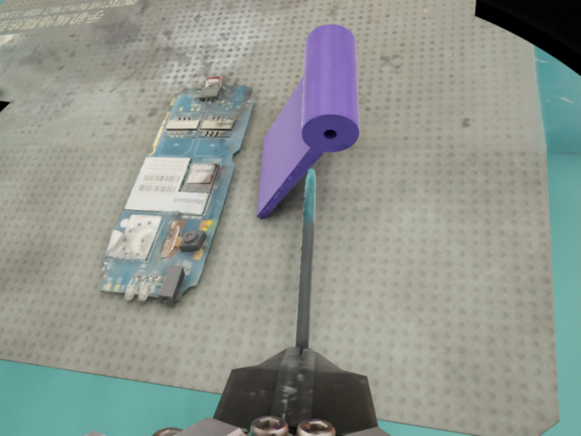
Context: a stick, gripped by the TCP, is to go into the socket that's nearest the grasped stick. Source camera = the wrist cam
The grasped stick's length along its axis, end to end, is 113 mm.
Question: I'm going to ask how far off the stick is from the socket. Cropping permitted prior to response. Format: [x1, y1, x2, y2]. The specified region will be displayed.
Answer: [250, 110, 400, 260]
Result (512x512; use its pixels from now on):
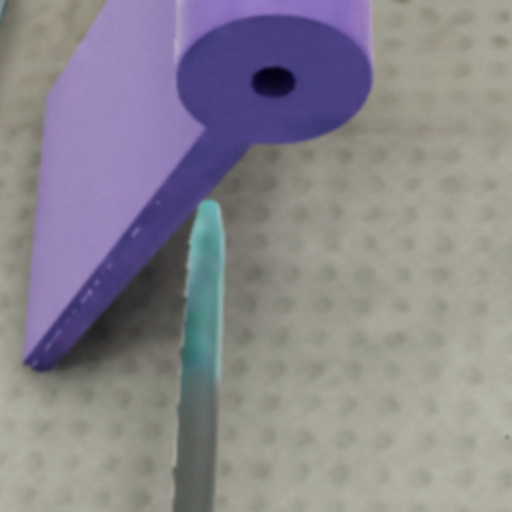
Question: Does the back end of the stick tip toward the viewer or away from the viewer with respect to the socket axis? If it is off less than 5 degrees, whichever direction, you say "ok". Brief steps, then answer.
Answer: If it were straight, the stick would be seen about 53° from end-on
It's seen about 54° from end-on
Its back end leans 54 - 53 = 1° away from the viewer, so its leading end points toward the viewer
=> ok
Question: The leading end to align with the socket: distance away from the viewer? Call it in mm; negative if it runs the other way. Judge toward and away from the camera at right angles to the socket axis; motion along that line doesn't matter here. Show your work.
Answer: Leading end at (209, 206), socket at (273, 82)
Gap along the axis ≈ 11.1 mm
Pushed straight in, it lands at (211, 117)
Its miss has a component of 35.7 px away from the viewer
Scale that way ≈ 6.62 px/mm
Offset = 35.7 / 6.62 = 5.4 mm
=> -5.4
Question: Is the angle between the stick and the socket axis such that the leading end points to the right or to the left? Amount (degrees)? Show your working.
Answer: Leading end at (209, 206)
30 mm back along its center line: (194, 479)
If it were straight, that would be at (201, 477)
The difference has a component of 7.6 px to the left
At about 11.31 px/mm, that's 7.6 / 11.31 = 0.7 mm
Its back end leans asin(0.7 / 30) = 1° that way, so its leading end points to the right
=> Right, 1 degree
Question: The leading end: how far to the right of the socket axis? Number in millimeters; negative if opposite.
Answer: -6.1
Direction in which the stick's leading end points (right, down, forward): [0.06, -0.85, 0.52]
